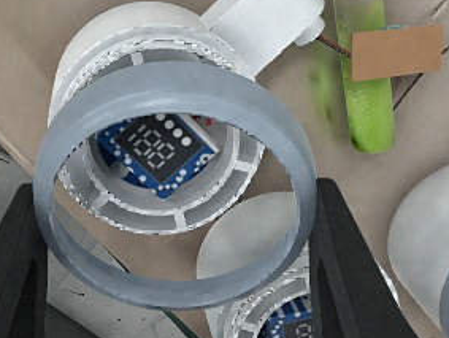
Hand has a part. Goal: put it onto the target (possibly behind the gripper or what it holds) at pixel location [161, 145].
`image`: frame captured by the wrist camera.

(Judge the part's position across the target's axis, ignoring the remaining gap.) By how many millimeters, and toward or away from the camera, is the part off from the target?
0.8 mm away from the camera.
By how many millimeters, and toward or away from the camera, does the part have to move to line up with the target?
0.8 mm toward the camera.
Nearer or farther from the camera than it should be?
farther
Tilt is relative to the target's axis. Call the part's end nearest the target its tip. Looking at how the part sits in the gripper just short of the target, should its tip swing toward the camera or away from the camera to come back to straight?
Its tip should swing 10° away from the camera.
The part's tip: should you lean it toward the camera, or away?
away
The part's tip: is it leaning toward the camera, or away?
toward
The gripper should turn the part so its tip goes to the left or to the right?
So the tip goes to the left.
